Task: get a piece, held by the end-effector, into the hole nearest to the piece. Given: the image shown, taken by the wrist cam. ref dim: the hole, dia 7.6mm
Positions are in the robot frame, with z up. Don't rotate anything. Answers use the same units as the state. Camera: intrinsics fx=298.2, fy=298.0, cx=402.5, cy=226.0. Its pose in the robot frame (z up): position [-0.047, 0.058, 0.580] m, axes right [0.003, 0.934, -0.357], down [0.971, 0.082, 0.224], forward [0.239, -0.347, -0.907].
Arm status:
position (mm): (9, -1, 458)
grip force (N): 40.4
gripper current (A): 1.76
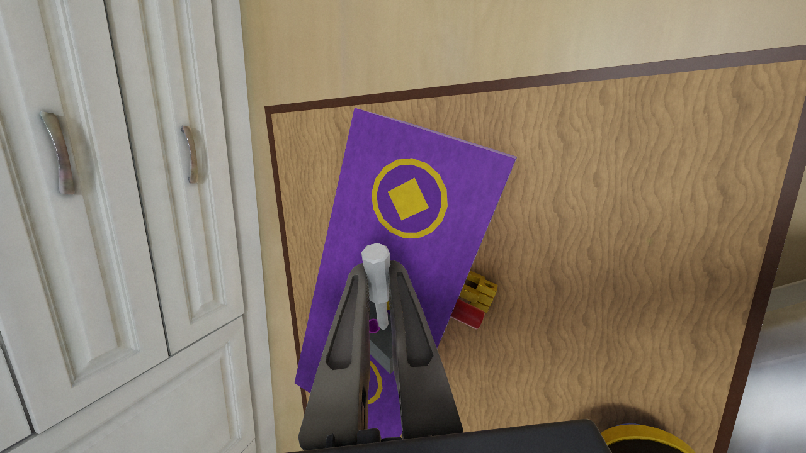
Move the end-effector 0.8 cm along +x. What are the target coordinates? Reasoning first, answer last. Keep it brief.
Now at (9, -1, 458)
Move by (8, 0, 0)
x: 9 + 8 = 17
y: -1 + 0 = -1
z: 458 + 0 = 458
Answer: (17, -1, 458)
